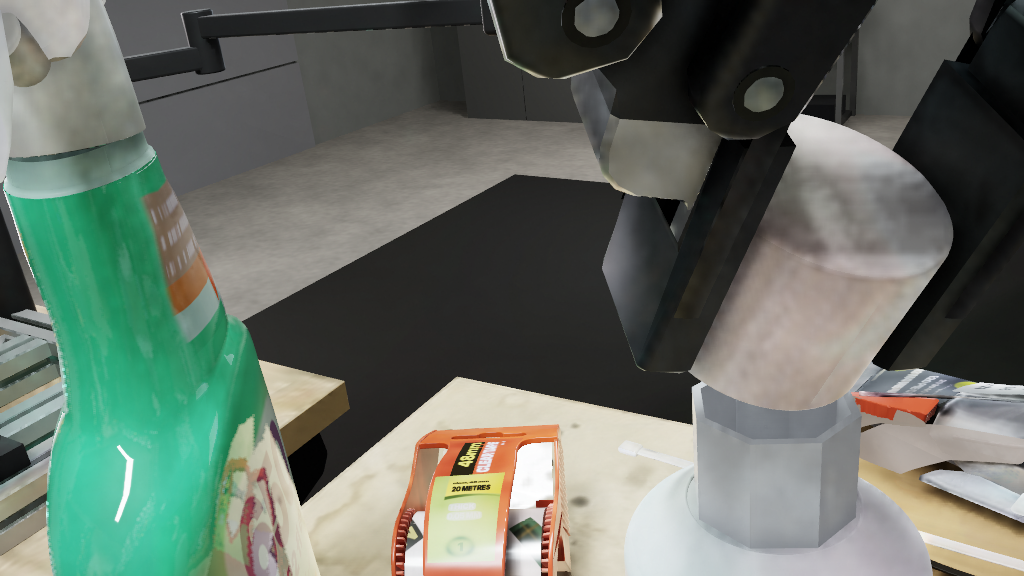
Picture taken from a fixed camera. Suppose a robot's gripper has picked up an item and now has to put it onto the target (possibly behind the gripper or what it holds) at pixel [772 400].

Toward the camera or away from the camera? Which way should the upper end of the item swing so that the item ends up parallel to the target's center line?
away
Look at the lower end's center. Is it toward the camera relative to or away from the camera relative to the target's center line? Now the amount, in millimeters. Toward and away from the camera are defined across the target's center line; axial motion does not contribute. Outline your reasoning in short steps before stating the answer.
Lower end at [752, 321], target at [772, 400]
Gap along the axis ≈ 19.0 mm
Pushed straight on, it lands at [752, 433]
Its miss has a component of 33.4 px toward the camera
Scale that way ≈ 3.37 px/mm
Offset = 33.4 / 3.37 = 9.9 mm
Answer: 9.9 mm toward
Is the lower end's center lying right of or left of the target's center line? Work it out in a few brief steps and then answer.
Lower end at [752, 321], target at [772, 400]
Gap along the axis ≈ 19.0 mm
Pushed straight on, it lands at [752, 433]
Its miss has a component of 19.6 px left
Scale that way ≈ 6.6 px/mm
Offset = 19.6 / 6.6 = 3.0 mm
Answer: left
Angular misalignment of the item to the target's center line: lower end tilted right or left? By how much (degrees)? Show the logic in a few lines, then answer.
Lower end at [752, 321]
20 mm back along its center line: [809, 217]
If it were straight, that would be at [752, 188]
The difference has a component of 57.1 px right
At about 7.91 px/mm, that's 57.1 / 7.91 = 7.2 mm
Its upper end leans asin(7.2 / 20) = 21° that way, so its lower end points left
Answer: 21° left
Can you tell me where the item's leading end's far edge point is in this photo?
[764, 254]
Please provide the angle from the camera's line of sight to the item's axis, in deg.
50
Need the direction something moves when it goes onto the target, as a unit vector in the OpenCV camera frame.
[0.11, 0.92, 0.39]
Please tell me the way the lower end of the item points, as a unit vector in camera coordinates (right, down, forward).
[-0.18, 0.70, 0.69]
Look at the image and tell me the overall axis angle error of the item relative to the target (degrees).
27
